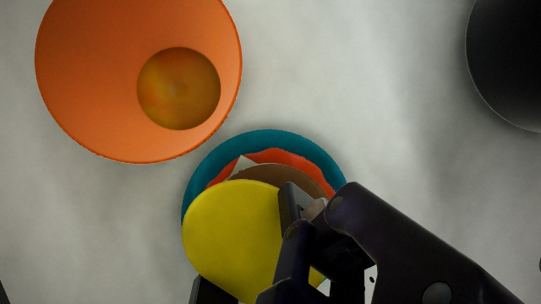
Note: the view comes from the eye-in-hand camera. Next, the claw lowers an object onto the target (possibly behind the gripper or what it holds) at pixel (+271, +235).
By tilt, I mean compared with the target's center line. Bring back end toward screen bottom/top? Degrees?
Toward screen top, 16°
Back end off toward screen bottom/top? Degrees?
Toward screen bottom, 16°
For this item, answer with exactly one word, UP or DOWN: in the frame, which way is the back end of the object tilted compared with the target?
DOWN
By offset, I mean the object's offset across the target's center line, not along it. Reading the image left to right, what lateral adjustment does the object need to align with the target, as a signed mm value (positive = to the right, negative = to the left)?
+7.7 mm
